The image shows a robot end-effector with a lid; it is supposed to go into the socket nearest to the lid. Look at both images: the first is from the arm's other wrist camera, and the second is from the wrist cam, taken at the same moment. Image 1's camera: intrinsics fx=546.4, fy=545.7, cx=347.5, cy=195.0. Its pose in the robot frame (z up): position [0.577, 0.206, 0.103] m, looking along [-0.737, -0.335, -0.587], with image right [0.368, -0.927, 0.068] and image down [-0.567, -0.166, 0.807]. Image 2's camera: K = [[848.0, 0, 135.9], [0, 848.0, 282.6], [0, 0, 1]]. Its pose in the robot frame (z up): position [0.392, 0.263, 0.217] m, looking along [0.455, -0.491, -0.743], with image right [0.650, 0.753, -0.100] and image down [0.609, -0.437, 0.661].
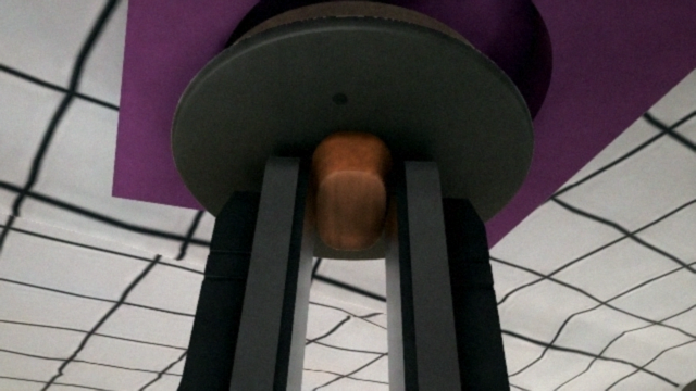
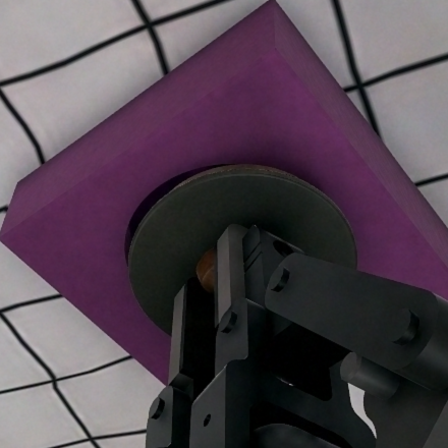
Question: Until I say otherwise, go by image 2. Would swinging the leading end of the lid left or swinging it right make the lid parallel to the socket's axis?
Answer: Right
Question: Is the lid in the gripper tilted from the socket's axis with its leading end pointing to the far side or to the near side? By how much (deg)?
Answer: 4 degrees to the far side
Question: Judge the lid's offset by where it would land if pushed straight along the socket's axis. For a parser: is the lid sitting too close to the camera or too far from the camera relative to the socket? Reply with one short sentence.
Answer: It is too close to the camera.
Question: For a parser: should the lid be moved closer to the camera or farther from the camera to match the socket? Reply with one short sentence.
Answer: It should be moved farther from the camera.
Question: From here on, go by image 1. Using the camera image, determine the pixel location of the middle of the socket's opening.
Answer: (383, 105)
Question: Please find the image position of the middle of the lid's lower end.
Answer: (352, 123)
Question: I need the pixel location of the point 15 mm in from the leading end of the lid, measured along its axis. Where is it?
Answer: (351, 188)
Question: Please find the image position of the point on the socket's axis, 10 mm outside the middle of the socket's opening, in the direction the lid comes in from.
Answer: (389, 145)
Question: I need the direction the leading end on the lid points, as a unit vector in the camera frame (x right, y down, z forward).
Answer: [0.02, -0.80, 0.60]
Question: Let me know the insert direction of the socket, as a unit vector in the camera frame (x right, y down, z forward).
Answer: [-0.07, -0.81, 0.59]
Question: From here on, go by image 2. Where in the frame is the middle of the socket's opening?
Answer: (231, 254)
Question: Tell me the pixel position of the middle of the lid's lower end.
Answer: (239, 246)
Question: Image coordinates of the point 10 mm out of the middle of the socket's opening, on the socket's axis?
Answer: (231, 277)
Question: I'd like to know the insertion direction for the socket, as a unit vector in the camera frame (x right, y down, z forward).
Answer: [0.10, -0.66, 0.74]
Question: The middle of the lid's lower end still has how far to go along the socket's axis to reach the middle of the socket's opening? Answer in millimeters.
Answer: 3 mm
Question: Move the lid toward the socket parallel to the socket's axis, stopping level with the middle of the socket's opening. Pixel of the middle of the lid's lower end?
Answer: (239, 238)
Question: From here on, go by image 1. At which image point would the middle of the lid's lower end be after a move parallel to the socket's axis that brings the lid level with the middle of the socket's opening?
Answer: (351, 111)
